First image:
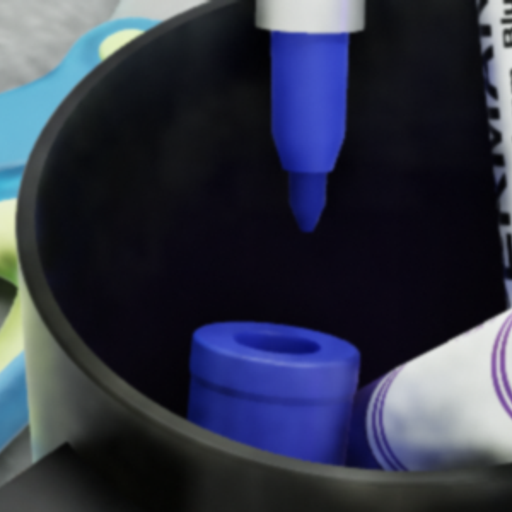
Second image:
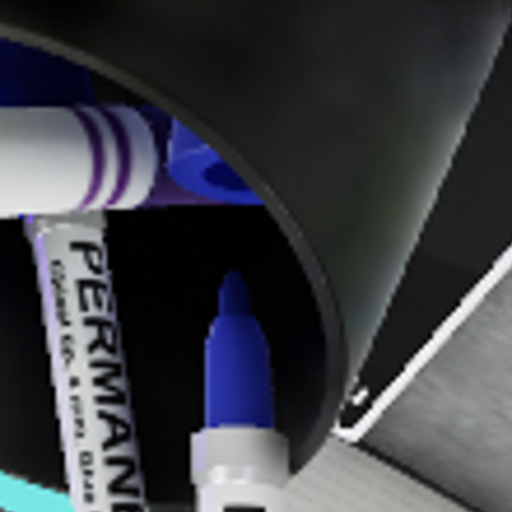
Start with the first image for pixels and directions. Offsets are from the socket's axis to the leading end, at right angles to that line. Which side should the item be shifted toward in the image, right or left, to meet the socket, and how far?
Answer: Left, 1.9 mm
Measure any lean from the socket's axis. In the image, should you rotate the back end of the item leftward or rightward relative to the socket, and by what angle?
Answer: Rightward, 5°
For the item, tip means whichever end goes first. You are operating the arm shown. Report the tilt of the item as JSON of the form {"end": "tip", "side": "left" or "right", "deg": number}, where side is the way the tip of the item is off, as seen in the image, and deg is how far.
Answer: {"end": "tip", "side": "right", "deg": 5}
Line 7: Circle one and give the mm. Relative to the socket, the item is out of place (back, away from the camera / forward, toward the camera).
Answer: Back, away from the camera, 1.5 mm
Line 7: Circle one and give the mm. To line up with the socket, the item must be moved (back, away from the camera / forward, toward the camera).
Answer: Forward, toward the camera, 1.5 mm
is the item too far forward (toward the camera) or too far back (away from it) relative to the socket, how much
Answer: too far back, 1.5 mm
